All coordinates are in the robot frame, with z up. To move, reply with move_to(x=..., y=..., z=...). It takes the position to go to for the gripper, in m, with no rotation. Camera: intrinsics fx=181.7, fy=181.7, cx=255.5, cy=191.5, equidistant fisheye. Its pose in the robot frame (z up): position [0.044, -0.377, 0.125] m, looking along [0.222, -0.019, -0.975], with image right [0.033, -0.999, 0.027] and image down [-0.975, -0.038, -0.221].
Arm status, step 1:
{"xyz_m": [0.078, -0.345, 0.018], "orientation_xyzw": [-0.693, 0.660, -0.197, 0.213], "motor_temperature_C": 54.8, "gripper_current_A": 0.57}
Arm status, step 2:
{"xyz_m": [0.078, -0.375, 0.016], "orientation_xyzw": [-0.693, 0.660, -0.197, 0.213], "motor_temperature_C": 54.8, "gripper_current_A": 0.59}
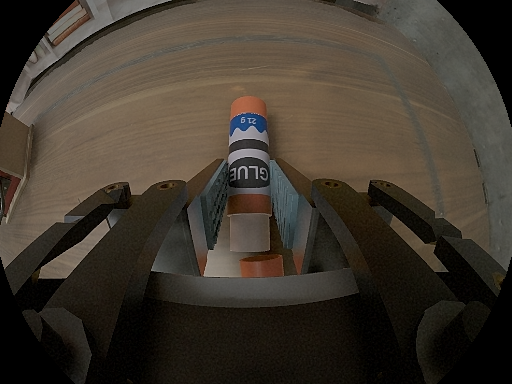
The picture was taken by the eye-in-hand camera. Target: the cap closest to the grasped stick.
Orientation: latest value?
[-0.693, 0.660, -0.197, 0.213]
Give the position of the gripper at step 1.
[0.078, -0.345, 0.018]
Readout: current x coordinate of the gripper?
0.078 m
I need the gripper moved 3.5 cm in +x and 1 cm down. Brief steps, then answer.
Now at [0.078, -0.375, 0.016]
Move by [0.035, 0.000, -0.010]
x: 0.078 + 0.035 = 0.113
y: -0.375 + 0.000 = -0.375
z: 0.016 - 0.010 = 0.006
Answer: move_to(x=0.113, y=-0.375, z=0.006)
